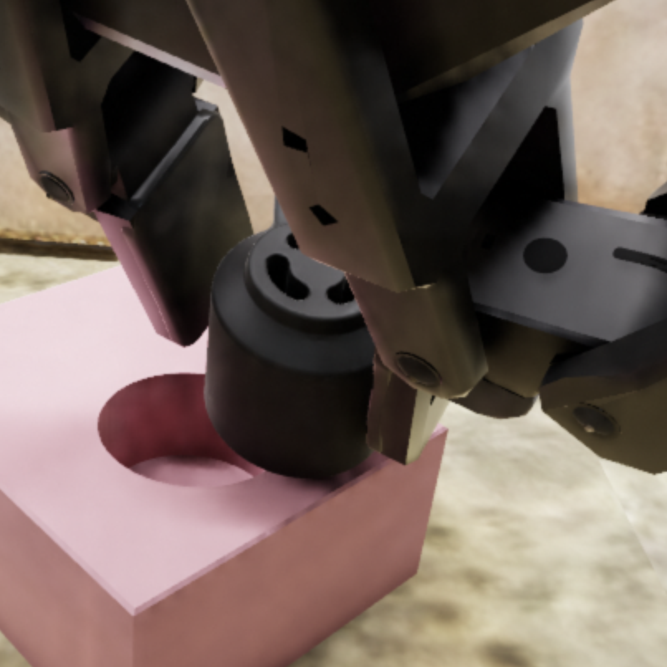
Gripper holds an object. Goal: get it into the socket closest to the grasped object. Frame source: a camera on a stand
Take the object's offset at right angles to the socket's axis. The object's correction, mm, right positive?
-16.7 mm

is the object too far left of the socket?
no

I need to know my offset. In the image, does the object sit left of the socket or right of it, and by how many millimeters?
Right of it, 16.7 mm

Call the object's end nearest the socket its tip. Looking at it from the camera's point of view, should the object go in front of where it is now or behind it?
front

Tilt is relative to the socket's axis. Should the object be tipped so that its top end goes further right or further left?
left

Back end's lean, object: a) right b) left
a

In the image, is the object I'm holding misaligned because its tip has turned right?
No

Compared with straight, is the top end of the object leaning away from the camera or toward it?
Toward
